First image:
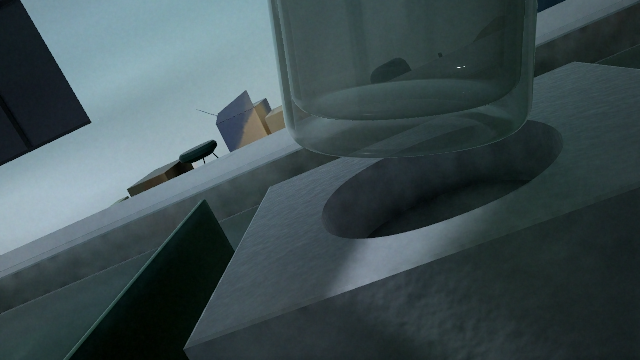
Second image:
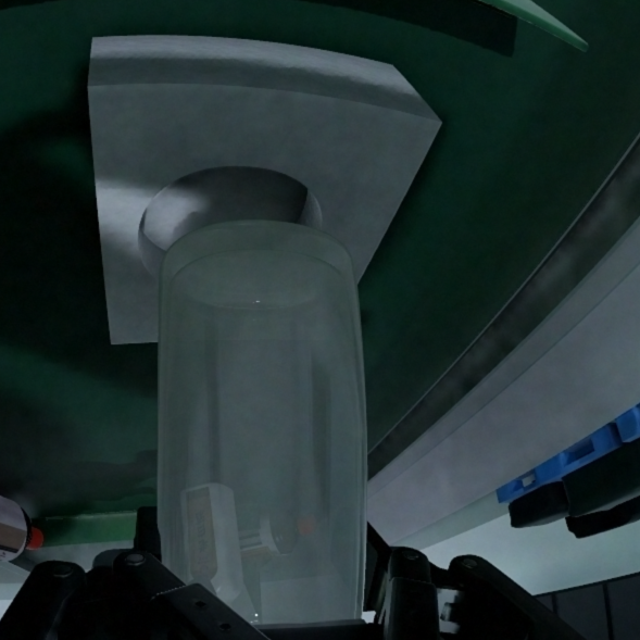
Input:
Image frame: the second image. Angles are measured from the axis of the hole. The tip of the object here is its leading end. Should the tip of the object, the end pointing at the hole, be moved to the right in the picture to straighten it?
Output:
No

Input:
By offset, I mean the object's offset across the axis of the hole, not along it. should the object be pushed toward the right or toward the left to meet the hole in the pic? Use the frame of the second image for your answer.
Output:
toward the left

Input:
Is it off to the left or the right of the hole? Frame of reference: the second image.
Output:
right

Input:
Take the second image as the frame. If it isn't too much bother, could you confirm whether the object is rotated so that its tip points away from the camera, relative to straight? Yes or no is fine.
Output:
No

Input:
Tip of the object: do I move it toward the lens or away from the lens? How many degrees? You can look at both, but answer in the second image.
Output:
Away from the lens, 16°
